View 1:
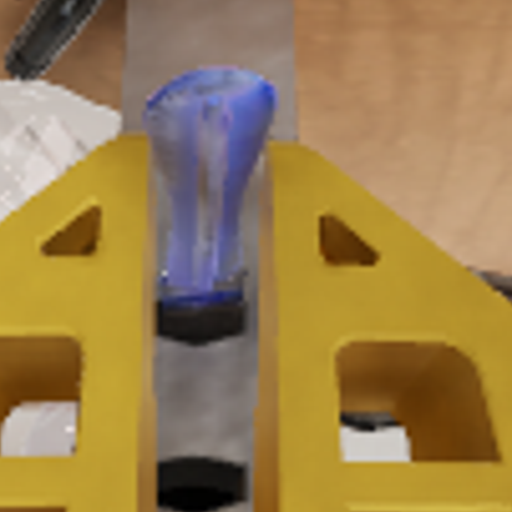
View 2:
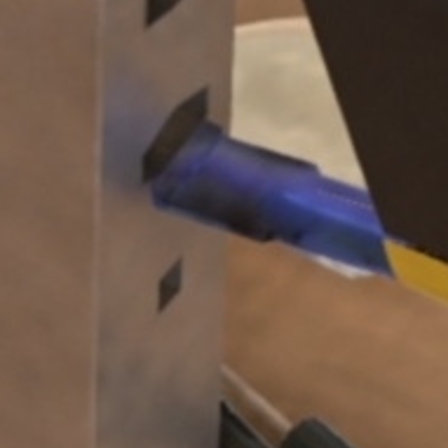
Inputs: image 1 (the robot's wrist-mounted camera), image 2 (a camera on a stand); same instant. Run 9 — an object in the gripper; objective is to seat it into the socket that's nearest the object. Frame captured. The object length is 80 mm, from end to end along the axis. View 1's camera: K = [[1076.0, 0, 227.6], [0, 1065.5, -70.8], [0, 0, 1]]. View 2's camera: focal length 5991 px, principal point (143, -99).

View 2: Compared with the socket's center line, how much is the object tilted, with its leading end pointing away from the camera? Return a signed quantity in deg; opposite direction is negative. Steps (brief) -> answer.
Leading end at (177, 162)
20 mm back along its center line: (348, 221)
If it were straight, that would be at (348, 230)
The difference has a component of 2.8 px toward the camera
At about 3.36 px/mm, that's 2.8 / 3.36 = 0.8 mm
Its back end leans asin(0.8 / 20) = 2° that way, so its leading end points away from the camera
Final answer: +2
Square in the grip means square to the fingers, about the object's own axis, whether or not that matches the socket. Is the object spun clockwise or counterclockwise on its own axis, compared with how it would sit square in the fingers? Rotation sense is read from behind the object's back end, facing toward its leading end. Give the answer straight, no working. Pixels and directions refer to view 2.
counterclockwise
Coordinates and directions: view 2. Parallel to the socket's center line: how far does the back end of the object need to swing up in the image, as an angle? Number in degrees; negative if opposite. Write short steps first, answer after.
Leading end at (177, 162)
20 mm back along its center line: (348, 221)
If it were straight, that would be at (348, 230)
The difference has a component of 8.1 px up in the image
At about 9.9 px/mm, that's 8.1 / 9.9 = 0.8 mm
Its back end leans asin(0.8 / 20) = 2° that way, so its leading end points down in the image
Final answer: -2
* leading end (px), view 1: (202, 297)
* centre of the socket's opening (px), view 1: (196, 320)
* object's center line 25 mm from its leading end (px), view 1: (205, 256)
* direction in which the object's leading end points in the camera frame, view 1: [-0.03, 0.50, 0.87]
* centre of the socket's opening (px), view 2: (174, 133)
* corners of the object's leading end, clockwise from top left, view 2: (203, 117), (205, 137), (151, 208), (148, 188)
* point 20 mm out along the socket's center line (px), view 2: (346, 200)
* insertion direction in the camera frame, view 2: [-0.86, -0.32, 0.39]
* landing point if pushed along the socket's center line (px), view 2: (170, 160)
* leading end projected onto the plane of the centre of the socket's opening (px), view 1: (202, 298)
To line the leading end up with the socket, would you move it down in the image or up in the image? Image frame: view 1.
down
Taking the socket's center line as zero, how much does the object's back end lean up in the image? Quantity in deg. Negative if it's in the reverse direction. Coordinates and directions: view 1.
-3
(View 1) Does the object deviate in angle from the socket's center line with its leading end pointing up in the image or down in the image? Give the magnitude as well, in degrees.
3° up
